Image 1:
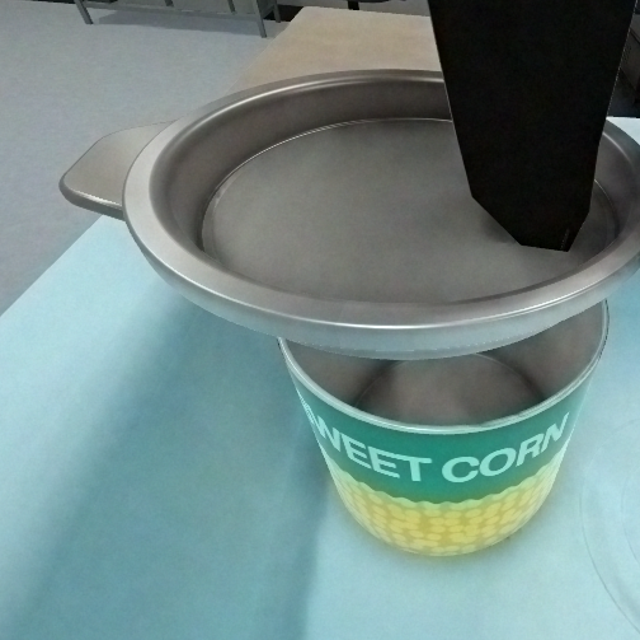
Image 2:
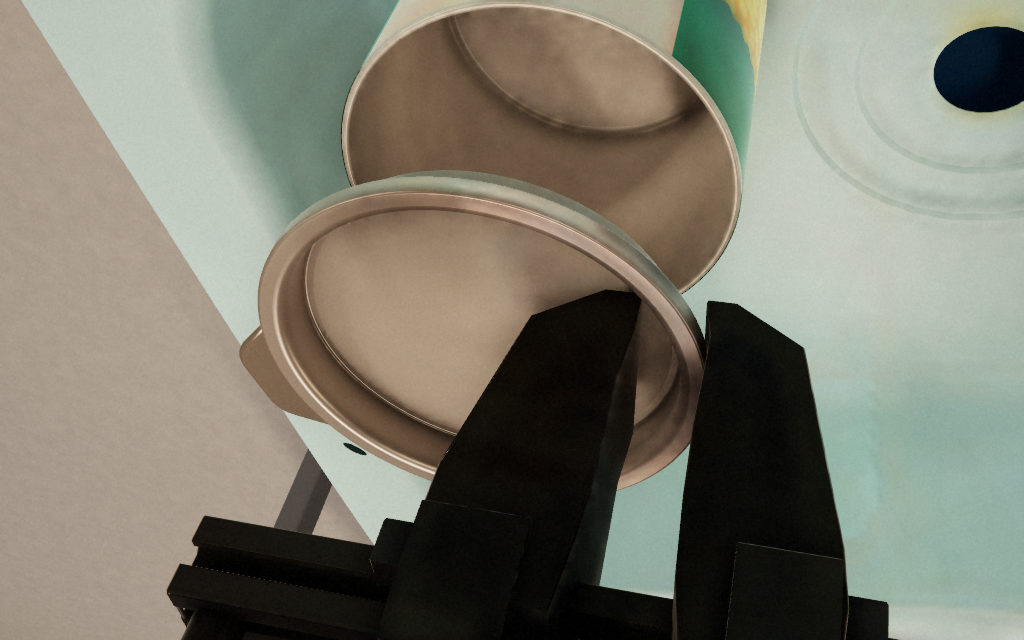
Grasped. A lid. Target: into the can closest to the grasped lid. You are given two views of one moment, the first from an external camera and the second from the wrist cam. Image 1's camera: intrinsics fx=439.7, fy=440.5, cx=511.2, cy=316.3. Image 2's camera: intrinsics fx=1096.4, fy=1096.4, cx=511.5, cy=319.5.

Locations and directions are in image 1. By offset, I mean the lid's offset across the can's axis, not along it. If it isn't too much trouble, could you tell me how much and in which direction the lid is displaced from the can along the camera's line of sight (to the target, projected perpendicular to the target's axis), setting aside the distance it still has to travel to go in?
7.1 mm toward the camera

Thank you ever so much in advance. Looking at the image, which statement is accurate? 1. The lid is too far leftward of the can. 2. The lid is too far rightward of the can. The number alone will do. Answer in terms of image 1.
1

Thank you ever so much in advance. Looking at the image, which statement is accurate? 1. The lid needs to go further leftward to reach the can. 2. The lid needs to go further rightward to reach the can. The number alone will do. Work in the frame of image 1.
2
